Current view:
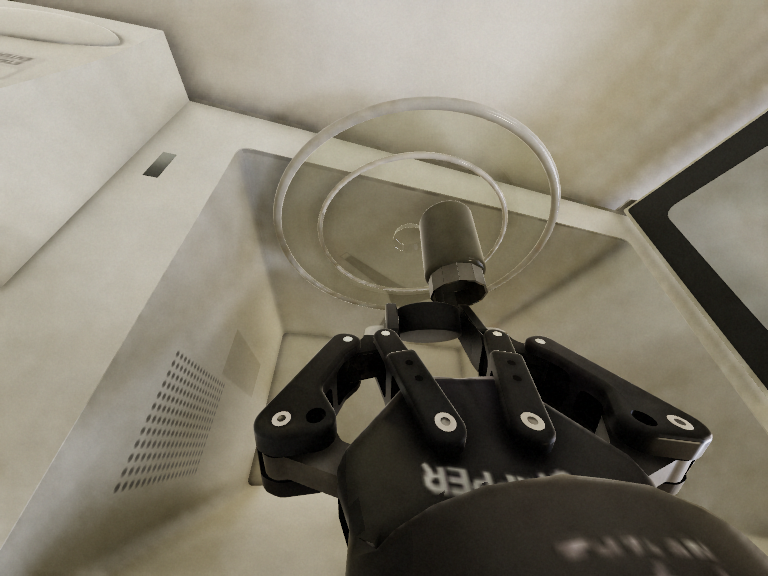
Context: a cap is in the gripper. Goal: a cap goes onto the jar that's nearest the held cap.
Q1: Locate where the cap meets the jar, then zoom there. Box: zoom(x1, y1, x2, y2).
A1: zoom(320, 200, 510, 390)
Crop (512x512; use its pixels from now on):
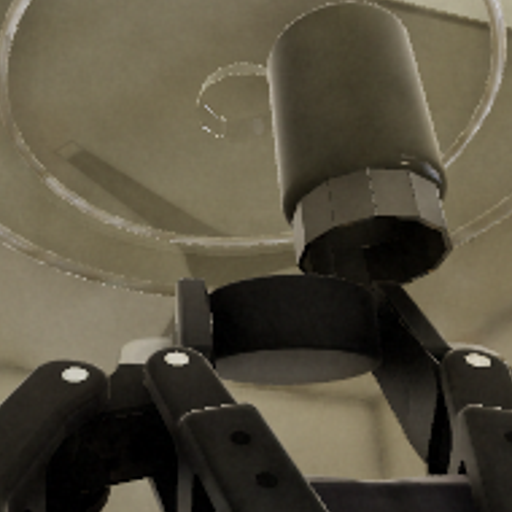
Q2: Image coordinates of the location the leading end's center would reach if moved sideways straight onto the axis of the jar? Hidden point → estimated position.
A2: (379, 286)
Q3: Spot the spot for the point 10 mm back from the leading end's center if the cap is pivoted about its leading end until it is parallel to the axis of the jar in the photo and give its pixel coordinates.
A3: (289, 338)
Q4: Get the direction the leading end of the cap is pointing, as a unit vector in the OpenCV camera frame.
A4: [0.01, -0.92, 0.40]
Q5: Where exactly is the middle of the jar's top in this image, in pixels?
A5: (373, 257)
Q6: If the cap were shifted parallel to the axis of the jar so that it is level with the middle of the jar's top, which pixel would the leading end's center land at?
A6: (283, 272)
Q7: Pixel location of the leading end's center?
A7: (285, 301)
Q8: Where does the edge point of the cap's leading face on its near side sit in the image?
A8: (274, 271)
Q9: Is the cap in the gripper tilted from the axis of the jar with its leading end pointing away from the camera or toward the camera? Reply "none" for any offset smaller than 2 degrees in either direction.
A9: toward
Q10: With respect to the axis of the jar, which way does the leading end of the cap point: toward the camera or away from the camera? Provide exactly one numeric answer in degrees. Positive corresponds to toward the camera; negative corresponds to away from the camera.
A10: 9
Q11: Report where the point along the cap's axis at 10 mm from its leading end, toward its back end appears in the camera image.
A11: (288, 340)
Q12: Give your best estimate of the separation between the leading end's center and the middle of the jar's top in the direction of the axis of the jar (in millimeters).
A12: 8.2 mm
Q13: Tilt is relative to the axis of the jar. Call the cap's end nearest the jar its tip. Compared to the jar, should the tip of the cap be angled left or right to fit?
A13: Left.
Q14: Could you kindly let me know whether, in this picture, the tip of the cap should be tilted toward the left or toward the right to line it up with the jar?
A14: The tip should be tilted toward the left.
